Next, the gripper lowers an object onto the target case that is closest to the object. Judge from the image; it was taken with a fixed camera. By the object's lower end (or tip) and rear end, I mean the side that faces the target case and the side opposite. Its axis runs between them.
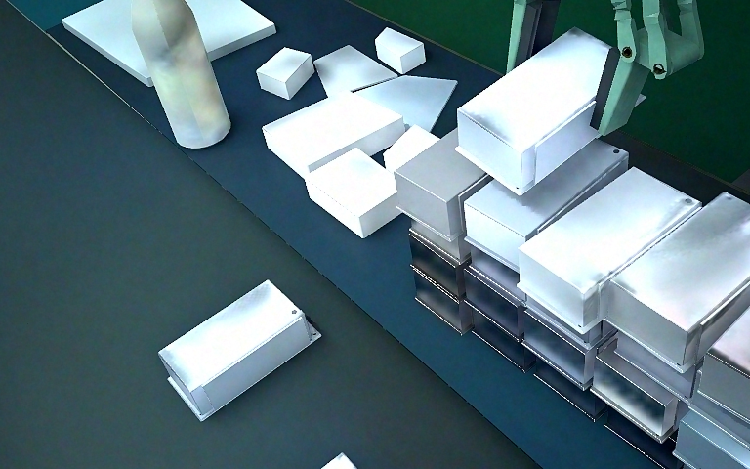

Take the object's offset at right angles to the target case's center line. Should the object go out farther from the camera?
No

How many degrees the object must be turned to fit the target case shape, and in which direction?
3° counterclockwise

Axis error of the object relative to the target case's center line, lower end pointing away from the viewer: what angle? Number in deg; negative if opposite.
8

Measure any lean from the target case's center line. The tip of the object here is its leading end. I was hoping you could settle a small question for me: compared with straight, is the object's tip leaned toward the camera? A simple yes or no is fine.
No

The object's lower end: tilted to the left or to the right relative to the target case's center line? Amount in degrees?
3° left
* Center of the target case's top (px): [548, 176]
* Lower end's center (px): [551, 123]
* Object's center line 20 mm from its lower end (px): [553, 98]
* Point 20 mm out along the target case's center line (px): [548, 151]
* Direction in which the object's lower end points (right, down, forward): [0.12, 0.61, 0.78]
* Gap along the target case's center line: 36.4 mm
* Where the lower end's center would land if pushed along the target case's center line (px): [551, 169]
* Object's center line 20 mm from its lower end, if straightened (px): [551, 95]
